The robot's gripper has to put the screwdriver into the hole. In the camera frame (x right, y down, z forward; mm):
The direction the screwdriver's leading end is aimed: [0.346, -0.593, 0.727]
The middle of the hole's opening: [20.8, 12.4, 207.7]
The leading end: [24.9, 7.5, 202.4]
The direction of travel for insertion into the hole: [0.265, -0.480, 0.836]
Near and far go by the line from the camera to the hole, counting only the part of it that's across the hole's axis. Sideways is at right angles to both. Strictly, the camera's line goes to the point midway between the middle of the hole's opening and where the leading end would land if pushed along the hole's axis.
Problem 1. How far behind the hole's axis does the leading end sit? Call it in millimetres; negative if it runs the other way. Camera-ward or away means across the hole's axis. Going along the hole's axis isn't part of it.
-8
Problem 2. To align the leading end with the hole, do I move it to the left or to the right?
left
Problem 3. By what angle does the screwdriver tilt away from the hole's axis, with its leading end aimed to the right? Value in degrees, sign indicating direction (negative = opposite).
3.1
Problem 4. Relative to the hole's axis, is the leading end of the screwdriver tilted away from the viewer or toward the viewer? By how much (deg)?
toward, 9.7°
